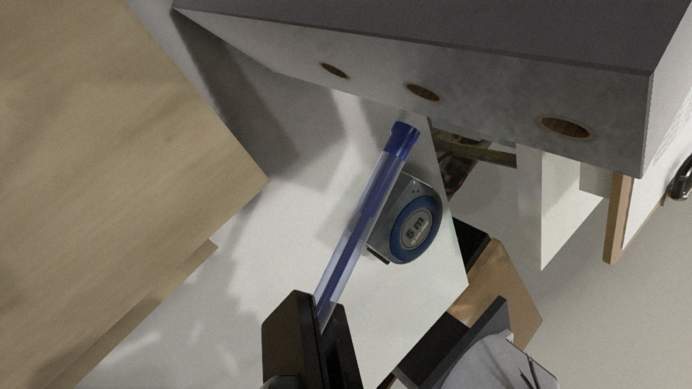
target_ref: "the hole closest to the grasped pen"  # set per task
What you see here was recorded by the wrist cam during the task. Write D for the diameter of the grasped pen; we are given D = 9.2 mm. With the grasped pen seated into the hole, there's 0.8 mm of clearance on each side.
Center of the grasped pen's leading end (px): (407, 127)
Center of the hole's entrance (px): (423, 92)
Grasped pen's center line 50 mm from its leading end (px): (337, 272)
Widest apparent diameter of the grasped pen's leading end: 28 px
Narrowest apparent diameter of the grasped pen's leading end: 7 px
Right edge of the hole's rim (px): (439, 100)
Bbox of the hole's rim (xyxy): [406, 84, 439, 101]
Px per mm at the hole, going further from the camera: 0.9
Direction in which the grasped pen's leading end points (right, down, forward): [0.43, -0.90, -0.01]
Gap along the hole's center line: 10 mm
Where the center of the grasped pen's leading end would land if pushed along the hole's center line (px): (422, 96)
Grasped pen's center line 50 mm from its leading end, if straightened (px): (339, 270)
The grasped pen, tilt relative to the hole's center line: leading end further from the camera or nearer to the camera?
Further
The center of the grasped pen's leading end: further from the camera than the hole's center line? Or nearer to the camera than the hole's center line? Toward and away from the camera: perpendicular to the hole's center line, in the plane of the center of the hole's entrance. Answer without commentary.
Further
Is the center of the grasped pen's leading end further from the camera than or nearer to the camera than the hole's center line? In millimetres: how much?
Further, 5 mm
